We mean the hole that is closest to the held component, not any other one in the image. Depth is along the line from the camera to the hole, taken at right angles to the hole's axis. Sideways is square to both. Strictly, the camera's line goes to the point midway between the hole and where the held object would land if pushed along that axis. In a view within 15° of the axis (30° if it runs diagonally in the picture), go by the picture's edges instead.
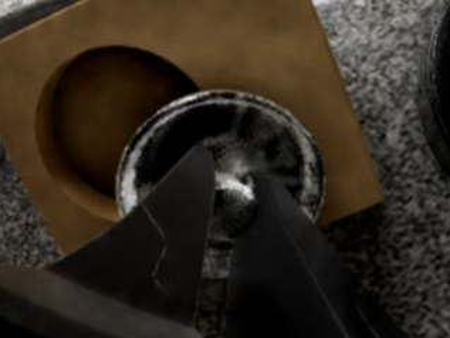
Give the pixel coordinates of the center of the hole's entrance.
[121, 141]

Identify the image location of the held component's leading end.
[219, 179]

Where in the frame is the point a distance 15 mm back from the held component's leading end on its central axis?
[225, 210]

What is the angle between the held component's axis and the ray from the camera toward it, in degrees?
26°

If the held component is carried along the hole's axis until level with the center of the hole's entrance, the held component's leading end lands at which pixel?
[221, 170]

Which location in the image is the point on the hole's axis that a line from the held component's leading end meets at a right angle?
[115, 149]

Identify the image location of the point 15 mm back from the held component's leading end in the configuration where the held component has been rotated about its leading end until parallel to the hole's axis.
[212, 212]

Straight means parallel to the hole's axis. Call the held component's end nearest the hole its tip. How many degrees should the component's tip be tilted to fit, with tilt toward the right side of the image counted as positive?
8°

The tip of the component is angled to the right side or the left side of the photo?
It is angled to the left side.

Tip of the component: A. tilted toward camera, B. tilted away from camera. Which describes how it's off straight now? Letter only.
B
